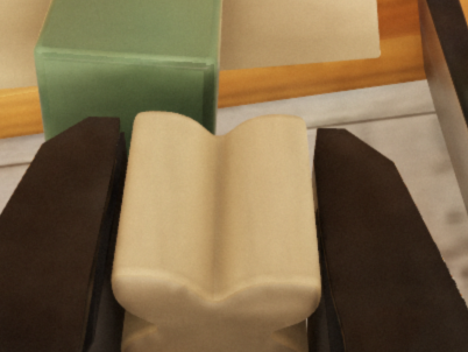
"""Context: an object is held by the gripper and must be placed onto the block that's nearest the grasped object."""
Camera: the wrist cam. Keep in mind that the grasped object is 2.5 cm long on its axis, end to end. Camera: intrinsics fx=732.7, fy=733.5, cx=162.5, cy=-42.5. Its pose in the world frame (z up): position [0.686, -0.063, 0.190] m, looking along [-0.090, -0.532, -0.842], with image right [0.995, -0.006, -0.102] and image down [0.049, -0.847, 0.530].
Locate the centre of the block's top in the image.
[126, 127]
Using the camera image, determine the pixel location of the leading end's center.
[218, 164]
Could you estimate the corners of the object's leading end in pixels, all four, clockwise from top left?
[132, 104], [308, 111], [295, 216], [141, 208]
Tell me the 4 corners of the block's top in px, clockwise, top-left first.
[31, 53], [217, 64], [211, 193], [48, 181]
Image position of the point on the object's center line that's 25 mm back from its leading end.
[213, 332]
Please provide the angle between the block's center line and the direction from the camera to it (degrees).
46 degrees
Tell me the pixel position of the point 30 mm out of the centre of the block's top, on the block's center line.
[93, 295]
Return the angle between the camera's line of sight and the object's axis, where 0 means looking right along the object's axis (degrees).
53 degrees
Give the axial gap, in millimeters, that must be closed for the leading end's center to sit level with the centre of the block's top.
8.9 mm
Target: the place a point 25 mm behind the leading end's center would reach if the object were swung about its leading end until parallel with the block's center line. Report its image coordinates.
[210, 322]
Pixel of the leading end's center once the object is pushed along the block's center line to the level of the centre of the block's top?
[220, 121]
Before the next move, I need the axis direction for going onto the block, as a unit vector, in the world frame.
[0.00, 0.00, -1.00]
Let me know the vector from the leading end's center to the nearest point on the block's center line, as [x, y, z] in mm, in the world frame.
[-15.3, -2.8, 0.0]
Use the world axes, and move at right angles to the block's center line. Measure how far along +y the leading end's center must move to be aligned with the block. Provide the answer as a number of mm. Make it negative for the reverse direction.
-2.8
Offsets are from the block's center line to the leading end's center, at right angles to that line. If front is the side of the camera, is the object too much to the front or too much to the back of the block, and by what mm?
Too much to the front, 4.2 mm.
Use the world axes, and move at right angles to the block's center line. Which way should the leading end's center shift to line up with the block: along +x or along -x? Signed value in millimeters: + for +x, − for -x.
-15.3
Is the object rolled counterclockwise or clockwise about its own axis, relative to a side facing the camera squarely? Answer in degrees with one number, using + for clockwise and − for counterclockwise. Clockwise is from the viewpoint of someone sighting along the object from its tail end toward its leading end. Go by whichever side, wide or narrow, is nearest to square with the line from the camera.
0
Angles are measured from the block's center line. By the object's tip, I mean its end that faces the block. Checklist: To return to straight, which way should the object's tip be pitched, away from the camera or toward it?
The tip should be pitched 5° away from the camera.
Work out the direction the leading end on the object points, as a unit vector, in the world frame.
[-0.02, 0.09, -1.00]
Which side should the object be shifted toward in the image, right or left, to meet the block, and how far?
Left, 15.0 mm
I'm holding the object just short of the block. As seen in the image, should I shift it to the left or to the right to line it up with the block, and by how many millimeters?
To the left, 15.0 mm
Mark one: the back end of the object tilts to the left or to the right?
right
